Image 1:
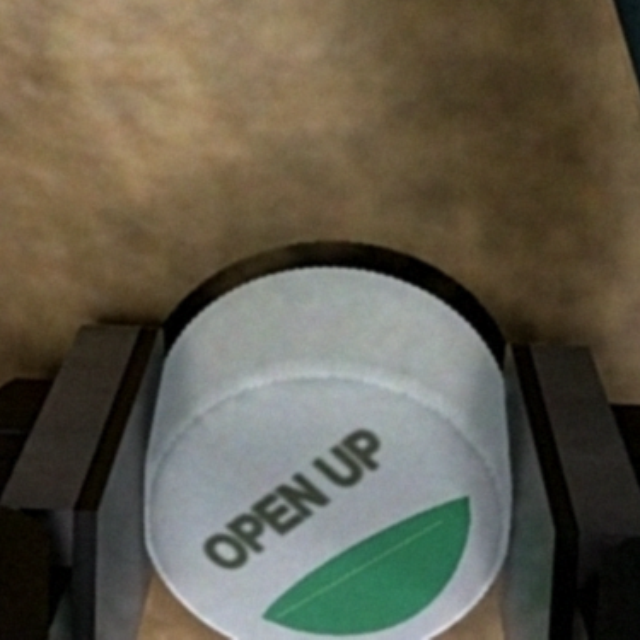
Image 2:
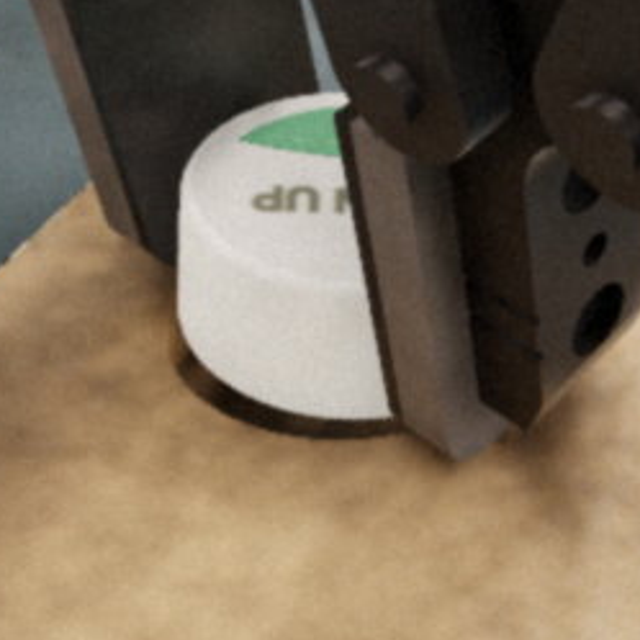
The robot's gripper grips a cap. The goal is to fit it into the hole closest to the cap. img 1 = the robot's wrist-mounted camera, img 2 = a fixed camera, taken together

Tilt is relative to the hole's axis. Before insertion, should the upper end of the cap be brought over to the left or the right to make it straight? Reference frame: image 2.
left

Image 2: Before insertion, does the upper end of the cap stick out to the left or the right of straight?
right

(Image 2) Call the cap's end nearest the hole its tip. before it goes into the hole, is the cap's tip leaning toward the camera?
no

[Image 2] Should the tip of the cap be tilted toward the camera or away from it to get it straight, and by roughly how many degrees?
Toward the camera, 2°

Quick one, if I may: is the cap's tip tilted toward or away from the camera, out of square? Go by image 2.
Away
